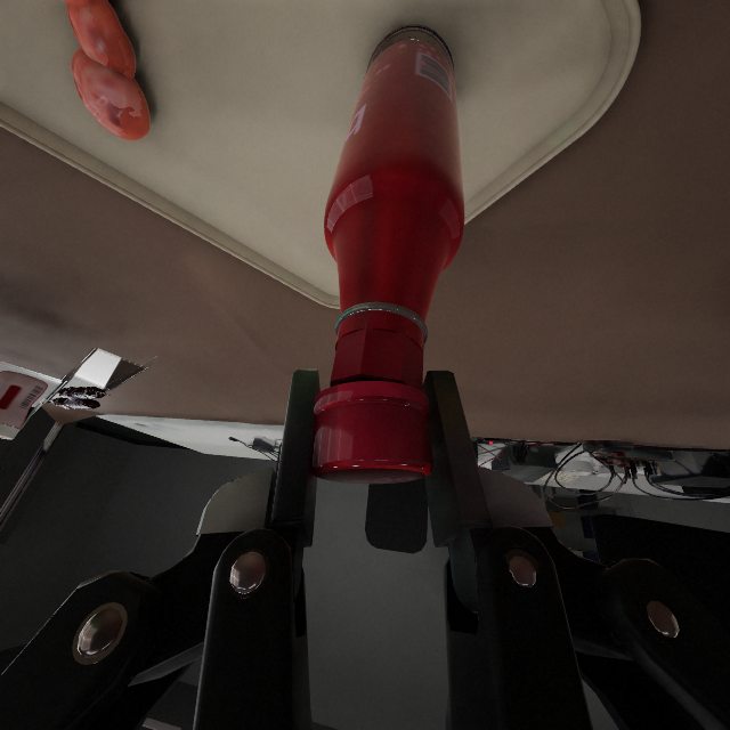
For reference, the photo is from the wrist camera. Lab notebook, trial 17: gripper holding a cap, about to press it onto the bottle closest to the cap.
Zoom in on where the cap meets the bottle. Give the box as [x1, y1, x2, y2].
[310, 350, 490, 530]
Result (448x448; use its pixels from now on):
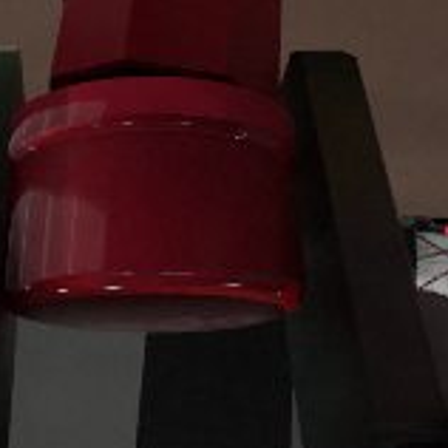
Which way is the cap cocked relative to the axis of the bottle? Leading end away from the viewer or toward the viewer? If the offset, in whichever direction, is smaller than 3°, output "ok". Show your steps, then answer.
If it were straight, the cap would be seen about 70° from end-on
It's seen about 70° from end-on
Its rear end leans 70 - 70 = 0°
Final answer: ok
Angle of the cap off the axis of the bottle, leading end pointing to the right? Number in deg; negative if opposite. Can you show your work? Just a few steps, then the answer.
Leading end at (149,136)
10 mm back along its center line: (150,234)
If it were straight, that would be at (138,233)
The difference has a component of 12.7 px to the right
At about 10.39 px/mm, that's 12.7 / 10.39 = 1.2 mm
Its rear end leans asin(1.2 / 10) = 7° that way, so its leading end points to the left
Final answer: -7
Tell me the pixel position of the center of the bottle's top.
(158,113)
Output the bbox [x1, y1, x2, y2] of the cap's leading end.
[6, 76, 294, 178]
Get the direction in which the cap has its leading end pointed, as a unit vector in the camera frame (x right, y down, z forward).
[0.00, -0.88, 0.47]
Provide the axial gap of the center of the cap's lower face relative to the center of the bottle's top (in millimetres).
2.0 mm
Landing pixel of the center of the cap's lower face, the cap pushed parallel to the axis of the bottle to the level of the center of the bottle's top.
(151,118)
